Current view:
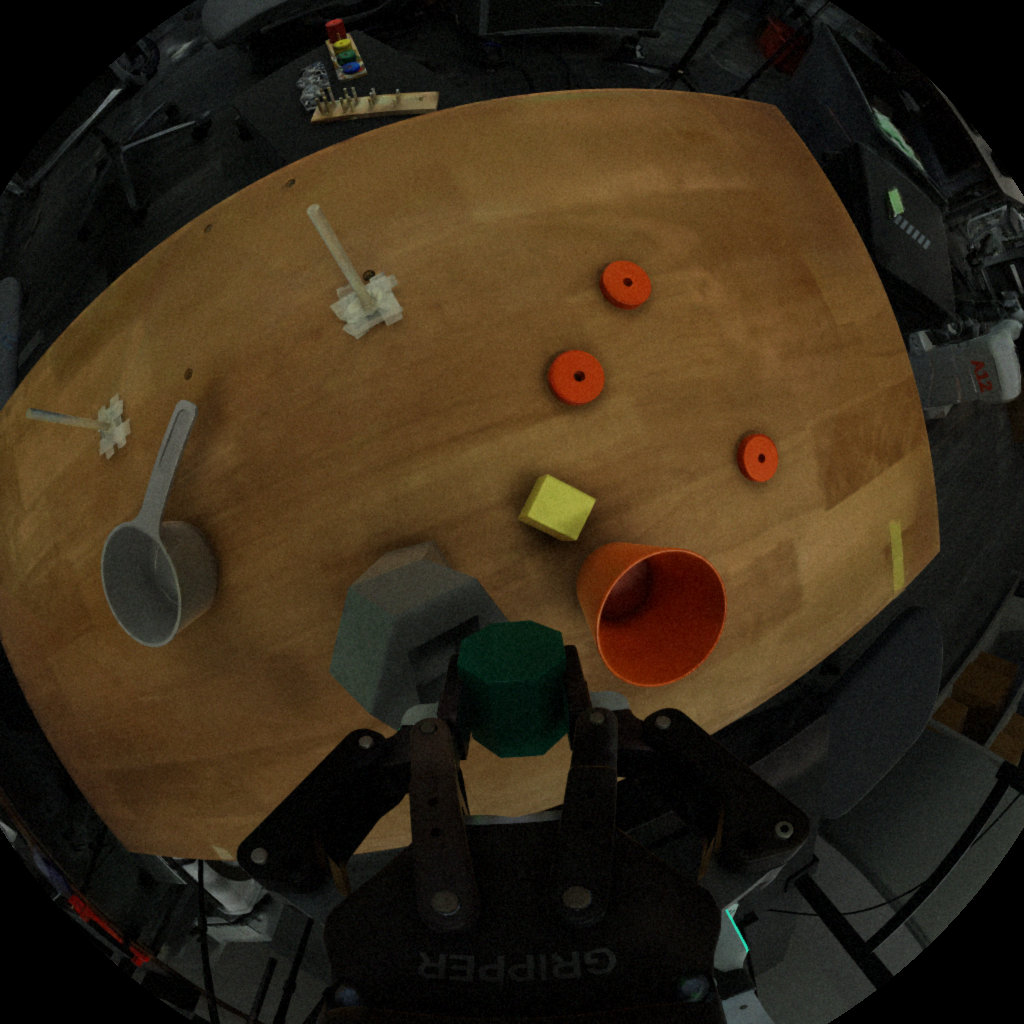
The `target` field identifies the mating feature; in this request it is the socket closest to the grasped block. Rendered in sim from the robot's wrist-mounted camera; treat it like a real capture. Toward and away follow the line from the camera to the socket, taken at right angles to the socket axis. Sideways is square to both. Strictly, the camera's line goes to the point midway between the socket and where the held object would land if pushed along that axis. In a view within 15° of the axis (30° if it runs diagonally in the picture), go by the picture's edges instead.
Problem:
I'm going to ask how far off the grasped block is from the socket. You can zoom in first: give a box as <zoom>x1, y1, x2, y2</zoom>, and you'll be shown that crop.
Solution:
<zoom>340, 550, 610, 820</zoom>
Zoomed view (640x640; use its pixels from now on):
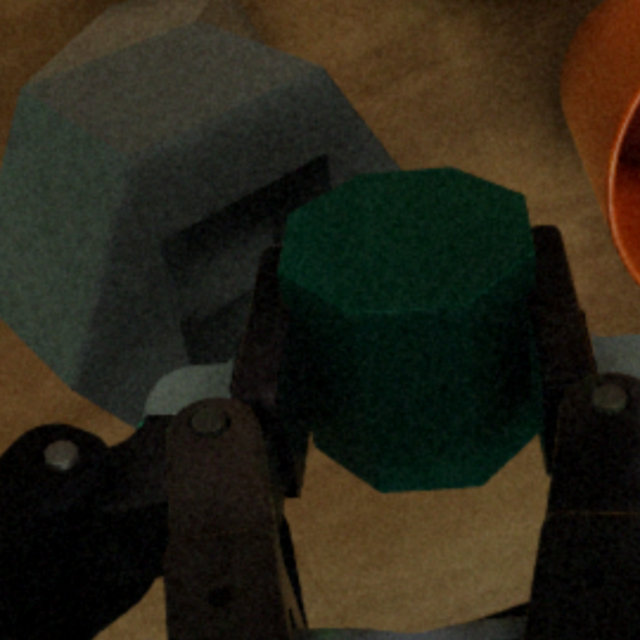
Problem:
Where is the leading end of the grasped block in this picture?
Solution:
(338, 284)
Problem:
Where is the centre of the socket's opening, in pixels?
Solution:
(263, 282)
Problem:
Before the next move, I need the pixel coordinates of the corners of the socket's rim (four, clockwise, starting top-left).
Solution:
(159, 241), (326, 152), (348, 312), (201, 407)
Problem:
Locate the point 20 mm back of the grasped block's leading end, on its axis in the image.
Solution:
(424, 331)
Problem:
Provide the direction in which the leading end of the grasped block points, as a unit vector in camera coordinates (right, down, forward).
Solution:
[-0.71, -0.12, 0.69]
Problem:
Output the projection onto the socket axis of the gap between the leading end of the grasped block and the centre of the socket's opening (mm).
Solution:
22.4
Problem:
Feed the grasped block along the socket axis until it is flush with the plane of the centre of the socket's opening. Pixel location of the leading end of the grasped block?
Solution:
(255, 237)
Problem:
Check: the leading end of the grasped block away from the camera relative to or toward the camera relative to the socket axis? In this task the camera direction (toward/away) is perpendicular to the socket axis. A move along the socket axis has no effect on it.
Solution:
Toward
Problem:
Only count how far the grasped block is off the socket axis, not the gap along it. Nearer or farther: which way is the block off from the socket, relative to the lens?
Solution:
Nearer
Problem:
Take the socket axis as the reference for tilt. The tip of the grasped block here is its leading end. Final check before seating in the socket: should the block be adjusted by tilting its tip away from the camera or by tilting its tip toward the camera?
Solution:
It should be adjusted by tilting its tip 1.6° toward the camera.
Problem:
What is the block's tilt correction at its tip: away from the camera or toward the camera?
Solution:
The tip needs 1.6° toward the camera.
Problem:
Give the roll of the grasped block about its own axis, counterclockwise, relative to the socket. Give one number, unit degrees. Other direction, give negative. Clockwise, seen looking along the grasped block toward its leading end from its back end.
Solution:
0.7
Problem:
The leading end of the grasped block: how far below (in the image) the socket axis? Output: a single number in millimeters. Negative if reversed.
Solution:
-6.5
